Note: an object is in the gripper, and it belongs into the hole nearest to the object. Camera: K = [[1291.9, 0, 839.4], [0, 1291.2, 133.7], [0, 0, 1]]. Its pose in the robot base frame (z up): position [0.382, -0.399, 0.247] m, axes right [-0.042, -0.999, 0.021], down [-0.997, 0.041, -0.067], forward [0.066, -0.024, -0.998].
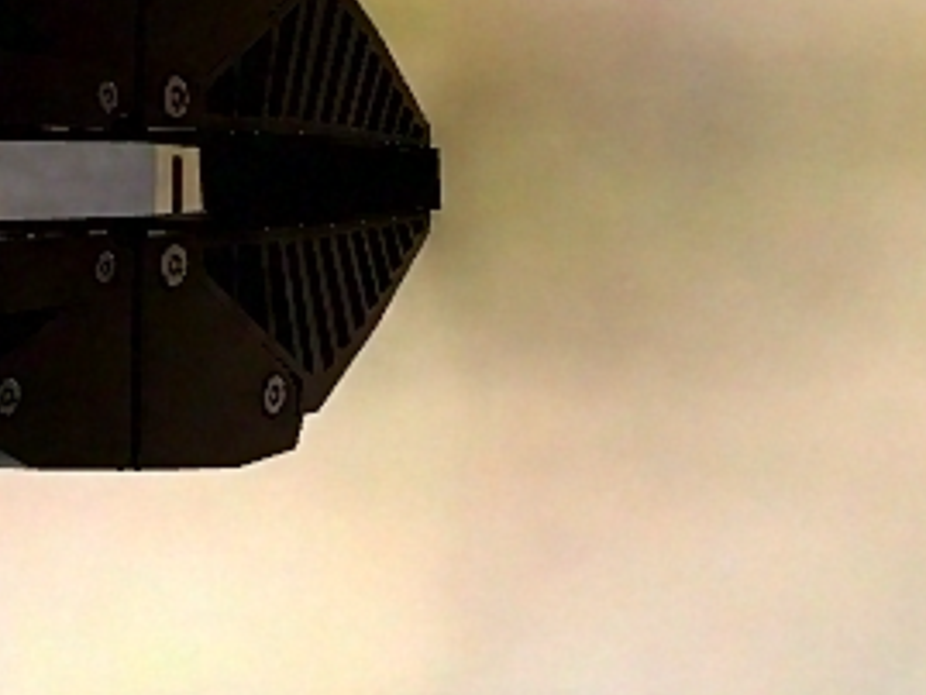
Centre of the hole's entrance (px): [177, 195]
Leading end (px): [201, 178]
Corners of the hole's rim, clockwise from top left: [173, 161], [181, 161], [180, 228], [172, 229]
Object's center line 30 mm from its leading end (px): [389, 178]
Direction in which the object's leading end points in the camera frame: [-1.00, 0.00, -0.01]
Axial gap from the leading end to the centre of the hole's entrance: 5 mm
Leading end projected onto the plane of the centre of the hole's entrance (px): [169, 179]

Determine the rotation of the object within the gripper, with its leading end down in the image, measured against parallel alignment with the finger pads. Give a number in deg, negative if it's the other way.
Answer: 0

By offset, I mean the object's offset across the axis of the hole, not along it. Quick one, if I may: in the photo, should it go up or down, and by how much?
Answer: Down, 3 mm

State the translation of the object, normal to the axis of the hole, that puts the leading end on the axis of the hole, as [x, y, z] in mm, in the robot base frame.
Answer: [-2.5, 0.1, -2.5]

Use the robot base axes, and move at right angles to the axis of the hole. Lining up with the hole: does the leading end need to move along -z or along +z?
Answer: -z

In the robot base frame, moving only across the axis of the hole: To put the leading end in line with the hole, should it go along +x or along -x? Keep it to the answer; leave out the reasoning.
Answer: -x

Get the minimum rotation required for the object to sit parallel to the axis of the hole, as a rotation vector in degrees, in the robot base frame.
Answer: [1, 0, 1]
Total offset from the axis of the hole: 4 mm
